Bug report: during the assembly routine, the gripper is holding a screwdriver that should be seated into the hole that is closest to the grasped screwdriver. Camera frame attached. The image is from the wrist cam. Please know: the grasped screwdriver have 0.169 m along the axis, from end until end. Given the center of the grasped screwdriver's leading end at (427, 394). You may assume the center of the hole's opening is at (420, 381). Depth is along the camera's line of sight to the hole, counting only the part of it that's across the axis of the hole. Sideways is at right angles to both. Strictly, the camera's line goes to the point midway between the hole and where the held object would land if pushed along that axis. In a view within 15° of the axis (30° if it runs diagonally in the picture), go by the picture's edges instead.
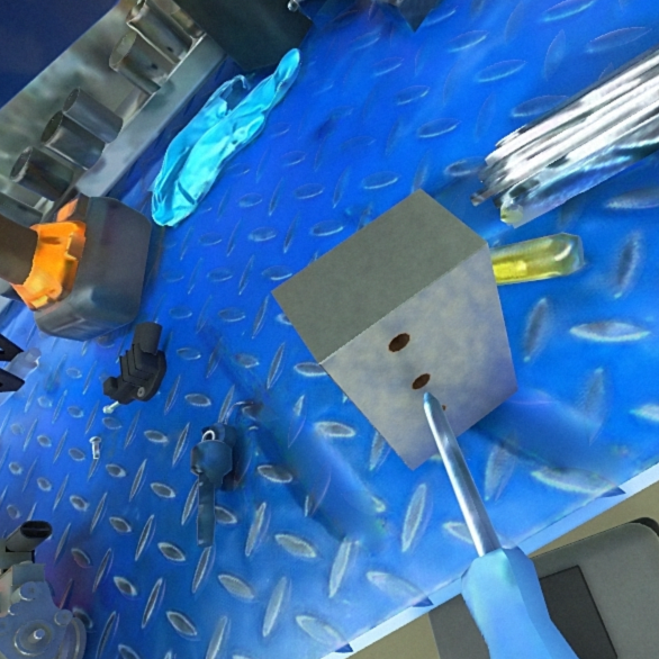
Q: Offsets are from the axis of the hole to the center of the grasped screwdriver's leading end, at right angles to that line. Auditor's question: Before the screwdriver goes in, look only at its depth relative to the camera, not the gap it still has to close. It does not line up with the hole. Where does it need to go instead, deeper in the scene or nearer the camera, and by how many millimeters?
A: Nearer the camera, 7 mm
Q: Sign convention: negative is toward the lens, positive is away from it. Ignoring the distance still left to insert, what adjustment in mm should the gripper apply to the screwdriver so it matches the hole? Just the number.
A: -7
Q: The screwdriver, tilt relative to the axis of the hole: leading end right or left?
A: Right
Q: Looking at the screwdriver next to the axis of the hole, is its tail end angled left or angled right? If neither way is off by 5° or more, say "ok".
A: Left
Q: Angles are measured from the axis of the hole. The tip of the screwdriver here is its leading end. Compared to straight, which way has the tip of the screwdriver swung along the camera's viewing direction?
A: Away from the camera
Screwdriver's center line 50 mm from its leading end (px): (471, 500)
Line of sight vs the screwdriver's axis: 37°
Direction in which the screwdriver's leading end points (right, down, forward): [-0.22, -0.52, 0.82]
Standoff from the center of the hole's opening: 1 mm
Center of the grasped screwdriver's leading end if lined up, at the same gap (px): (422, 384)
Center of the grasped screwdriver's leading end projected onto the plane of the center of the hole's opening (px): (425, 392)
